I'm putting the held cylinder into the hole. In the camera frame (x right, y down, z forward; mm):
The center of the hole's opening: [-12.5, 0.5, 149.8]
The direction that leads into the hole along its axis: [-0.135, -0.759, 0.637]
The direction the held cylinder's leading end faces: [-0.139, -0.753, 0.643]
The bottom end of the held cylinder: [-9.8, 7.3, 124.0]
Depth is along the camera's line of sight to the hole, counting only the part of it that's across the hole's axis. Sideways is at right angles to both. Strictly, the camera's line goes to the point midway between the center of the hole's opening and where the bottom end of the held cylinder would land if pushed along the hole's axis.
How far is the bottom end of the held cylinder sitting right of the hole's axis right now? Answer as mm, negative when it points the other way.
0

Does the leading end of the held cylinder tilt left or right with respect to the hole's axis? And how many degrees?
Left, 0.2 degrees

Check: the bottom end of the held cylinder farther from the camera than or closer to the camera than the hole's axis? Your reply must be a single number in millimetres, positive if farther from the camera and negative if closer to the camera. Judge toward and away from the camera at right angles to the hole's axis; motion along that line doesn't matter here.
-15

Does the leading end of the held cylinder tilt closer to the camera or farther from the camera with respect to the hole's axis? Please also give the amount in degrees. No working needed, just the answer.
Farther, 0.5 degrees
